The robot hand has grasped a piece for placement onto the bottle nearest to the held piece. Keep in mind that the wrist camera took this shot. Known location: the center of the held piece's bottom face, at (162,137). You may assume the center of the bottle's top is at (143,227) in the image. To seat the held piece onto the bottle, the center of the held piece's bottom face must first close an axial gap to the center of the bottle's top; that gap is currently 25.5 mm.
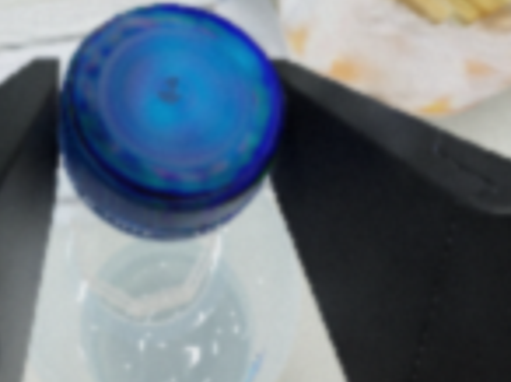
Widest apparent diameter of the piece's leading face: 208 px
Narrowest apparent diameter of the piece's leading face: 191 px
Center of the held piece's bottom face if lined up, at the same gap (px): (132,187)
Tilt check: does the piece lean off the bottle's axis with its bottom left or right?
Left
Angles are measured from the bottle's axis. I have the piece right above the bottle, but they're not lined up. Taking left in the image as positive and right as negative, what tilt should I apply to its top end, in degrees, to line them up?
9°
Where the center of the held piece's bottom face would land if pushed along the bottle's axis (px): (167,185)
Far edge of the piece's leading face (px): (146,48)
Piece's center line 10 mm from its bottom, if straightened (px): (160,113)
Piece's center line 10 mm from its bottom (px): (170,110)
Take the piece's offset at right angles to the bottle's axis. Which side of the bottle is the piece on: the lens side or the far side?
the far side
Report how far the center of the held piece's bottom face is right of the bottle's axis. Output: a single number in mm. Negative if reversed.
6
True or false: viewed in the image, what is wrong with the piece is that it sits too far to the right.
True
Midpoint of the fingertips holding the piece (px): (146,89)
